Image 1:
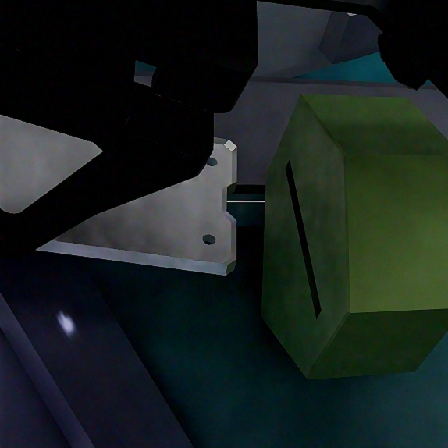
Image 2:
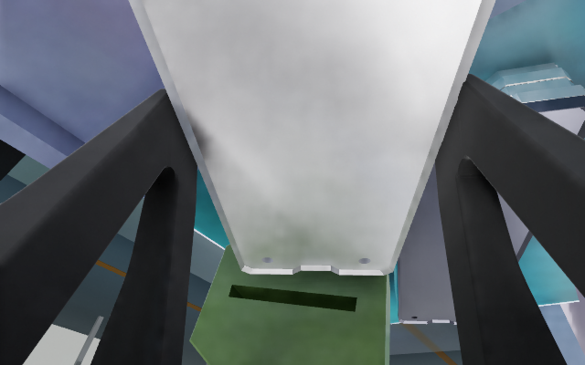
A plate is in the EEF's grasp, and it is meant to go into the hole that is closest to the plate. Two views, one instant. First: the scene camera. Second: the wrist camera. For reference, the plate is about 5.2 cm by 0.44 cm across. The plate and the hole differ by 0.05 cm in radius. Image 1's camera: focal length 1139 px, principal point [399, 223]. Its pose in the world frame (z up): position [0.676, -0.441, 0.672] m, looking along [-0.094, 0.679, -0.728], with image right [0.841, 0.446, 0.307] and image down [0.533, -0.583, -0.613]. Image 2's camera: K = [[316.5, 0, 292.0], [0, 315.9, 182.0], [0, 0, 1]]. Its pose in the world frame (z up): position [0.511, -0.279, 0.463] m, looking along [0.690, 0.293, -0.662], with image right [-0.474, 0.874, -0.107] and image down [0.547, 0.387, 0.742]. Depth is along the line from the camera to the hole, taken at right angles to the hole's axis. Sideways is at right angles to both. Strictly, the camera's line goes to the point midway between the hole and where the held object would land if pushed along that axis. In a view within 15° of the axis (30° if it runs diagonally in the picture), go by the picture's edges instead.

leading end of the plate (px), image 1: [236, 205]
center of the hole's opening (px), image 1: [302, 236]
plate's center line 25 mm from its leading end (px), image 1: [152, 192]
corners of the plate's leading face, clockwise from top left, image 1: [237, 142], [237, 262], [234, 272], [234, 152]
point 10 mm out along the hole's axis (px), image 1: [270, 236]
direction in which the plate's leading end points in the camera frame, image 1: [0.95, 0.15, 0.29]
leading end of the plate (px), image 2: [315, 269]
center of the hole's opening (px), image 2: [288, 297]
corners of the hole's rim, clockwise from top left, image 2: [231, 284], [357, 297], [355, 311], [227, 296]
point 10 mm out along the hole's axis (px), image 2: [281, 286]
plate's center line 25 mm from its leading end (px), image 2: [314, 230]
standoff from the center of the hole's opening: 17.1 mm
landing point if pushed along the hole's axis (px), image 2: [324, 289]
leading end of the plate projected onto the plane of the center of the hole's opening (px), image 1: [290, 205]
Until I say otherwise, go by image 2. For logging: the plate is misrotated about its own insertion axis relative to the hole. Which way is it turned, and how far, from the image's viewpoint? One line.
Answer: counterclockwise 10 degrees
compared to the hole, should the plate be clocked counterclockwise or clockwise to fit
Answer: clockwise
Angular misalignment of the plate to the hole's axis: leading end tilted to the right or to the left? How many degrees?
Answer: 9° left
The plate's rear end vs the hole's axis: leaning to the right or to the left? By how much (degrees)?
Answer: 9° right
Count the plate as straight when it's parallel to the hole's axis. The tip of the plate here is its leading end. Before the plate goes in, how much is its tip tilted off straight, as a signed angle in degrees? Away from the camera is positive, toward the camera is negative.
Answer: +6°
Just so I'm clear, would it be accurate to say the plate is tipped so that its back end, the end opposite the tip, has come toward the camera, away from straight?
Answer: Yes
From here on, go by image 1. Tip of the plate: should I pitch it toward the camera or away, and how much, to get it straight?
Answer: Away, 6°
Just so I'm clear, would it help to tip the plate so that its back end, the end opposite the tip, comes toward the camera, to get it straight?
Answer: Yes
